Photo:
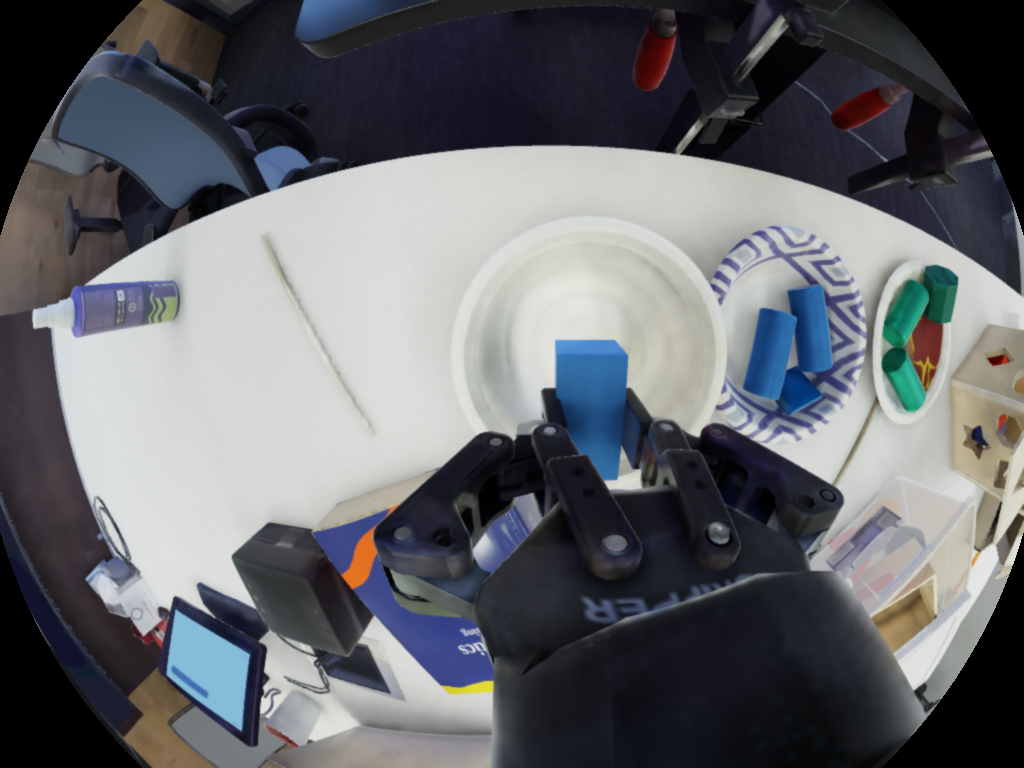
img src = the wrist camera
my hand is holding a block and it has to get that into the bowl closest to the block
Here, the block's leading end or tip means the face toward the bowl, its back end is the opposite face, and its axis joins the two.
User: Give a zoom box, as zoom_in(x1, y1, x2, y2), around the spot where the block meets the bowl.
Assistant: zoom_in(360, 170, 810, 620)
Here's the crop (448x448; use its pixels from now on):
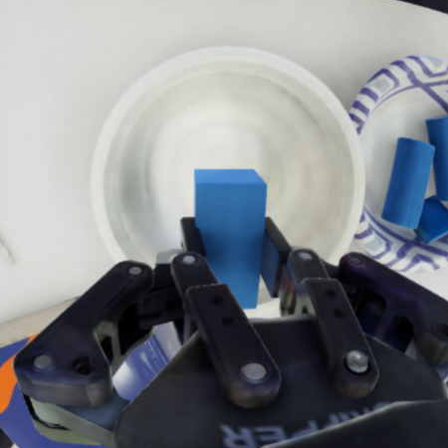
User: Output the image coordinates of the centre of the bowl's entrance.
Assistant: (231, 190)
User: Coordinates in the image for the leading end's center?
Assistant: (222, 227)
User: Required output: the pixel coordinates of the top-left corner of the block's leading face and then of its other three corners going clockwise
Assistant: (194, 168), (254, 168), (247, 278), (193, 279)
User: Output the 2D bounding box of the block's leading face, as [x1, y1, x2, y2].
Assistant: [193, 168, 254, 279]
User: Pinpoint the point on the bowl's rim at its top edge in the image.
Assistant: (232, 59)
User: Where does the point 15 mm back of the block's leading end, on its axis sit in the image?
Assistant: (225, 238)
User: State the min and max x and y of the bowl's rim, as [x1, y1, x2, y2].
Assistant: [105, 61, 352, 308]
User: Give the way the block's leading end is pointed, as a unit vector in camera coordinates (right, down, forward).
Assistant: [0.09, -0.32, 0.94]
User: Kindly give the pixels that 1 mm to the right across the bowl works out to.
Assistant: 1.9
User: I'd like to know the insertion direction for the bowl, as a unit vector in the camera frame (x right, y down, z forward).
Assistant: [0.14, -0.21, 0.97]
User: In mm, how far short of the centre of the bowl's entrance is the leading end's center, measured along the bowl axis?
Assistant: Can't tell exactly when looking along the axis: about 0 to 17 mm. A look from the side would settle it.
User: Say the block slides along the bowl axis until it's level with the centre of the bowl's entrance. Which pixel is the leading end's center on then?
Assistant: (221, 220)
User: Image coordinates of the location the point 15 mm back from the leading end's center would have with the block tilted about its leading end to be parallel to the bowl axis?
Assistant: (224, 235)
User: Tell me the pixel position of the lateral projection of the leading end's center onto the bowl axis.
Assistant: (233, 195)
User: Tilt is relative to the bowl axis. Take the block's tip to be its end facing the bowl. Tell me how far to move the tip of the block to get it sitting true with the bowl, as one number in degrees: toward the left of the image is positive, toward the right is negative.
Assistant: -3°
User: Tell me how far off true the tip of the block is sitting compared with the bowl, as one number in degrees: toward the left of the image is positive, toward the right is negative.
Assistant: 3°
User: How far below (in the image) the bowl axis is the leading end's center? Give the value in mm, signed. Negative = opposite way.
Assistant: 16.4
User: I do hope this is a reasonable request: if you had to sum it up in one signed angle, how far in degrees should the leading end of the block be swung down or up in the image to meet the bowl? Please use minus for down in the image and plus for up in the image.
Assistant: -6°
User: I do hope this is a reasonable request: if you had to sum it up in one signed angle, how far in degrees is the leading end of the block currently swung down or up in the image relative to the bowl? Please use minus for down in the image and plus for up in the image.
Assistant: +6°
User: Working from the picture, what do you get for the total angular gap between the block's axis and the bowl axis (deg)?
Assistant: 7 deg
